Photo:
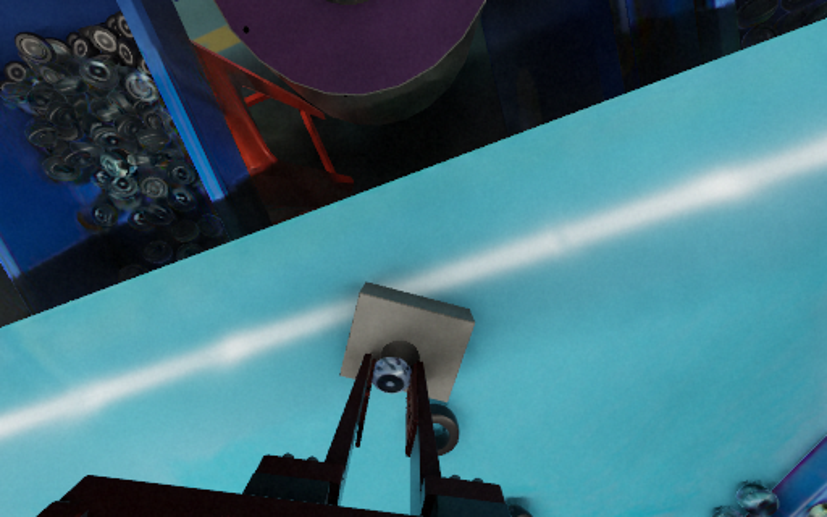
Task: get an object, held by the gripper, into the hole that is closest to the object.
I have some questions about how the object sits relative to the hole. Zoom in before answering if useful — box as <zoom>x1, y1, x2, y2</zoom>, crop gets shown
<zoom>310, 280, 480, 450</zoom>
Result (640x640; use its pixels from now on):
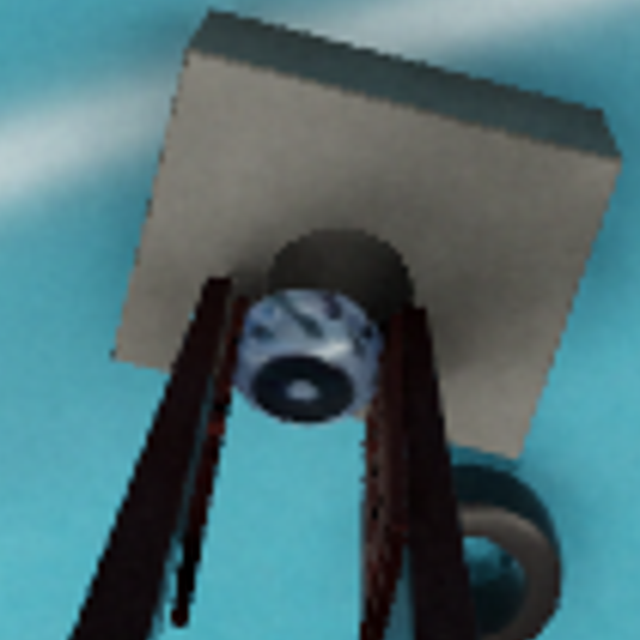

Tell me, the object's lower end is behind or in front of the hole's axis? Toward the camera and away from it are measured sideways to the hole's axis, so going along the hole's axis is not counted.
behind

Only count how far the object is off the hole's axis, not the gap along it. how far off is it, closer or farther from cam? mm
farther, 3.8 mm

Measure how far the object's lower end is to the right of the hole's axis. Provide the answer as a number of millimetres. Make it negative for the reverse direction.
-3.8

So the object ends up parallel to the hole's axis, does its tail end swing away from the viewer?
no

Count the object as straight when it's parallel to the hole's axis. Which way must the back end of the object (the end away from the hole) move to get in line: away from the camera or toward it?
Toward it
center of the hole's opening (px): [339, 293]
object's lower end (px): [311, 326]
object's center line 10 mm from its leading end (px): [304, 380]
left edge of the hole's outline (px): [266, 283]
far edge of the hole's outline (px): [330, 357]
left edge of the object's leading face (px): [248, 319]
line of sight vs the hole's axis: 32°
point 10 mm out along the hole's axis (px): [335, 329]
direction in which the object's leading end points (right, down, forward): [0.04, -0.48, 0.87]
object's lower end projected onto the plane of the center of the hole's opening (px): [313, 311]
